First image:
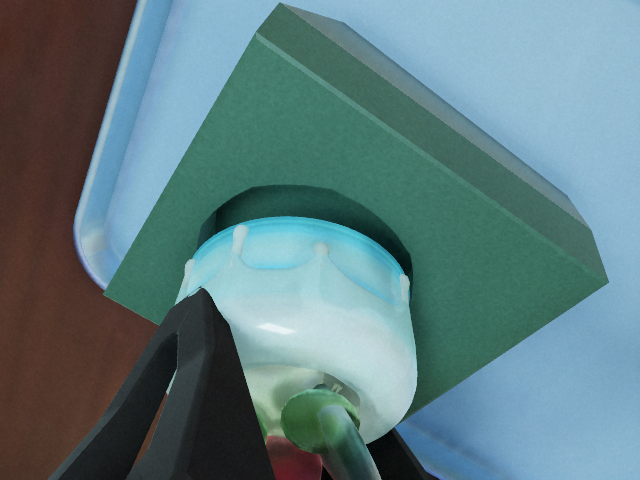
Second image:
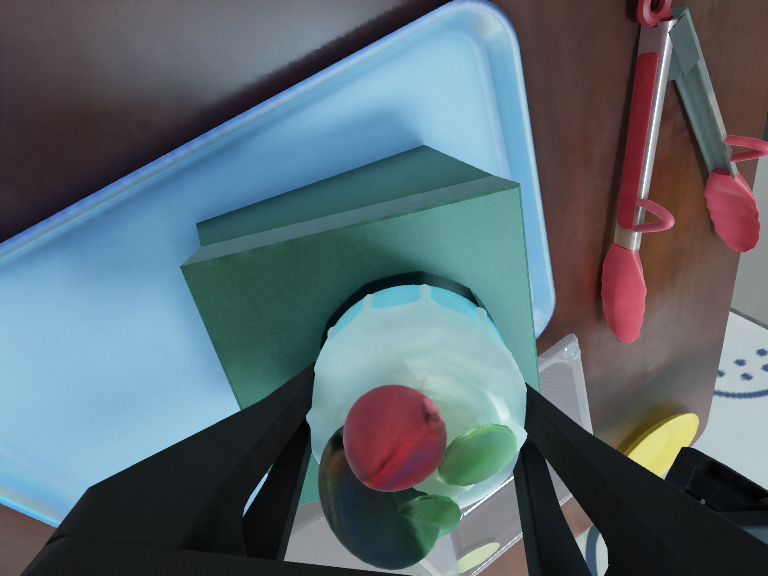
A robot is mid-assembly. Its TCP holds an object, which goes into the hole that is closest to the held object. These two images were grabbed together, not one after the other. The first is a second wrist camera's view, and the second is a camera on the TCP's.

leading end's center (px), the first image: (297, 296)
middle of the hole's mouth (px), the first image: (302, 278)
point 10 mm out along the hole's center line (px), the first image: (295, 300)
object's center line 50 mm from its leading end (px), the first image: (278, 460)
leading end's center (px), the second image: (414, 371)
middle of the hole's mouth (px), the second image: (409, 357)
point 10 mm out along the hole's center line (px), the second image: (414, 372)
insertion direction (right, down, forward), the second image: [-0.12, -0.35, 0.93]
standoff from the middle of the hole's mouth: 9 mm
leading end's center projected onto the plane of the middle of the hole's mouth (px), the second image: (409, 359)
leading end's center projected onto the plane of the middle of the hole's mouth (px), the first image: (303, 277)

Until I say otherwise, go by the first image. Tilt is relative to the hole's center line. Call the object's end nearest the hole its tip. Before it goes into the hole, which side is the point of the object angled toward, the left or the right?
It's angled toward the left.

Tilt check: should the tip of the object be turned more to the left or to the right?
right

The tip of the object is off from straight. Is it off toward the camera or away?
toward

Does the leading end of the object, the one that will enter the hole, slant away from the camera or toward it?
toward

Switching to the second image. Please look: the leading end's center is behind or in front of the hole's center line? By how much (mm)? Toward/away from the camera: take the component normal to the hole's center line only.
0 mm
